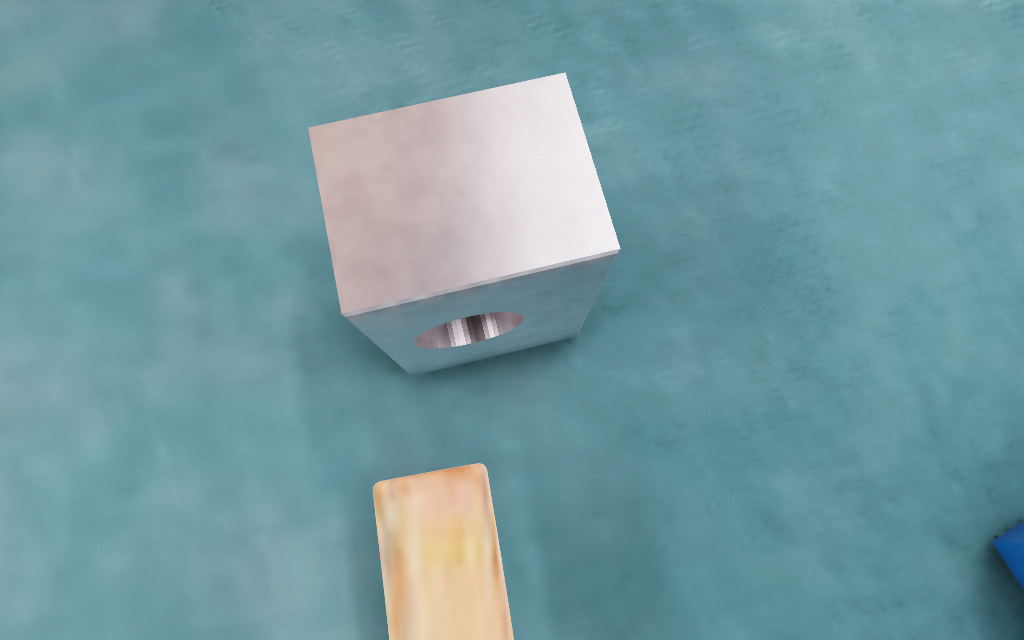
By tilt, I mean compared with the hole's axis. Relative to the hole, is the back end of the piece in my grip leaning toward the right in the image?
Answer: No

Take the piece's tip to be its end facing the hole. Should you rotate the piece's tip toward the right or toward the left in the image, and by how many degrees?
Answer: Toward the left, 4°

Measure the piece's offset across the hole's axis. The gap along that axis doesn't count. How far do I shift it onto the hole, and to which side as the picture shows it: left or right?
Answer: 16 mm to the right
